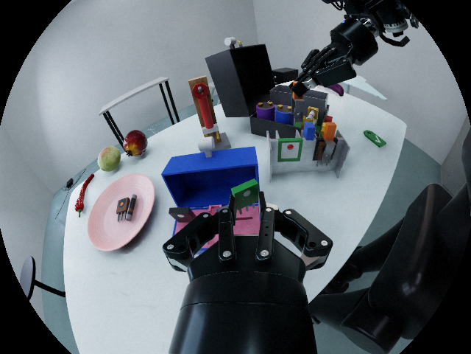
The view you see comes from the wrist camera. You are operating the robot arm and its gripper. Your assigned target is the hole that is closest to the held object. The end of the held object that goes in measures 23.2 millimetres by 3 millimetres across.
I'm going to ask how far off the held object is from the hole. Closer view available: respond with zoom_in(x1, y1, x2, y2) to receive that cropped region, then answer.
zoom_in(200, 160, 300, 260)
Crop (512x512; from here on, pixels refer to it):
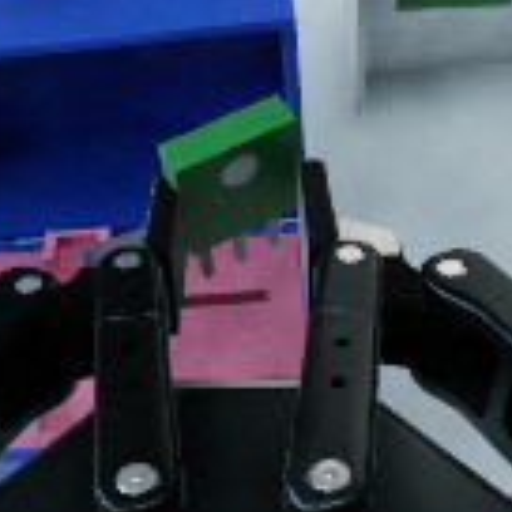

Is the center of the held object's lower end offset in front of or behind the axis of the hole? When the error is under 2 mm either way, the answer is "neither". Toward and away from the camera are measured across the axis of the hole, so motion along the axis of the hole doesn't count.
neither

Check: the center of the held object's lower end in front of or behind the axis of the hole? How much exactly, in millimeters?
Behind, 1.1 mm

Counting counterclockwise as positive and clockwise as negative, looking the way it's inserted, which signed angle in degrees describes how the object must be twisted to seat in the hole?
-25°

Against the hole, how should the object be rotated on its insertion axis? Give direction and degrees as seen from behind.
Clockwise 25°

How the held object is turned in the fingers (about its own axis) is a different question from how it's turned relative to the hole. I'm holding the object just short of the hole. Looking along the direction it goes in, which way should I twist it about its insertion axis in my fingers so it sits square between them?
Clockwise

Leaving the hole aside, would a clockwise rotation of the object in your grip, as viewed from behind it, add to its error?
No
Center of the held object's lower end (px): (241, 262)
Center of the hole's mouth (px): (224, 298)
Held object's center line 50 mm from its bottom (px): (228, 143)
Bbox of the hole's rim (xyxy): [181, 289, 268, 308]
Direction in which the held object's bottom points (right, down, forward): [0.11, 0.69, 0.71]
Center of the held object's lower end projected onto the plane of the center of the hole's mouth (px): (246, 291)
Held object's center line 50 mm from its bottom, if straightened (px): (223, 146)
